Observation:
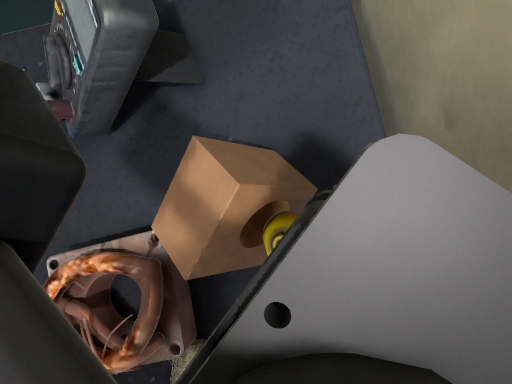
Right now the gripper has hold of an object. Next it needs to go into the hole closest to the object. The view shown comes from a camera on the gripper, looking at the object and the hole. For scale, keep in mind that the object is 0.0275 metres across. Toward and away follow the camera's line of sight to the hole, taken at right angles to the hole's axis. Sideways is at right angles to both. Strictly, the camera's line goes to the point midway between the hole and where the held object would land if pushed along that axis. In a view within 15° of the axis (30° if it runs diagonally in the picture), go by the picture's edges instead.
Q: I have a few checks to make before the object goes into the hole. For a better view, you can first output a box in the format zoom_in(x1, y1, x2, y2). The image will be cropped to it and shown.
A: zoom_in(200, 150, 310, 260)
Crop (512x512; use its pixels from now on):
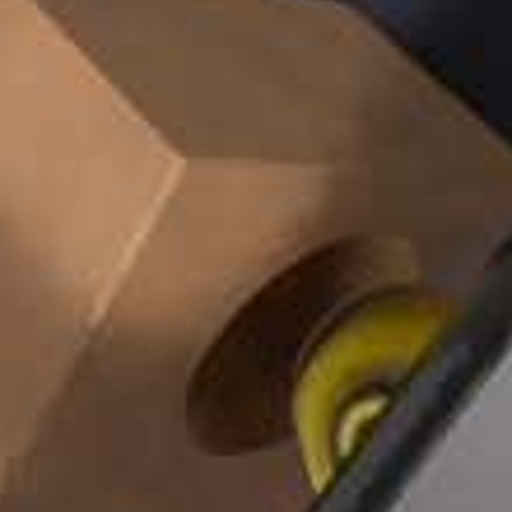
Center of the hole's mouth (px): (304, 348)
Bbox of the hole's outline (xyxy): [183, 232, 418, 456]
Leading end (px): (336, 334)

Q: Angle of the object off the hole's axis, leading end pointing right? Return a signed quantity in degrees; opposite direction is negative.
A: -4

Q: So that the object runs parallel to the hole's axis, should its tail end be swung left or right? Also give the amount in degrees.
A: 4° left
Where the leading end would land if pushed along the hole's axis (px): (319, 315)

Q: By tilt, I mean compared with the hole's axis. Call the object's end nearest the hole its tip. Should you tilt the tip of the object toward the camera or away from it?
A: away

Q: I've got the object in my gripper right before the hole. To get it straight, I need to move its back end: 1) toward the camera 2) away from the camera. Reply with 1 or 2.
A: 1
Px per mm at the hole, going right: 9.5

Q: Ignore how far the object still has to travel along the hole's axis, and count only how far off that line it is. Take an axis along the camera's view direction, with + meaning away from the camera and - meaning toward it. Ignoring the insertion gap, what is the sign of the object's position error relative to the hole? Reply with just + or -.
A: -

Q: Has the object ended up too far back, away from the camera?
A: No
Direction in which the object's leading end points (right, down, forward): [-0.67, -0.60, 0.43]
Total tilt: 8°
